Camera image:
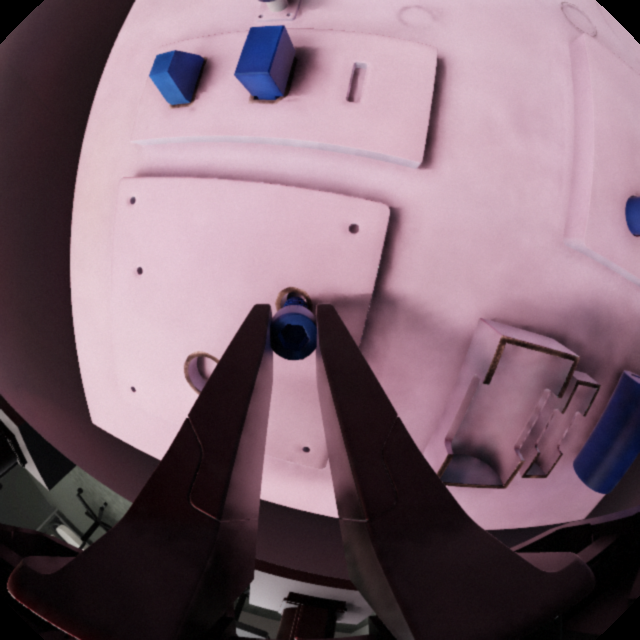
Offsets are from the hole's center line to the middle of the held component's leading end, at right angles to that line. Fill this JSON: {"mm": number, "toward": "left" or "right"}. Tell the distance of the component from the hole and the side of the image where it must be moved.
{"mm": 1.0, "toward": "left"}
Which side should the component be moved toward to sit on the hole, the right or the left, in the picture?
left
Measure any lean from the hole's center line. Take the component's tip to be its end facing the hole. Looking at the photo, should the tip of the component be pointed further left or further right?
It should be pointed further right.
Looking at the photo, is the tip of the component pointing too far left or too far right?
It's pointing too far left.
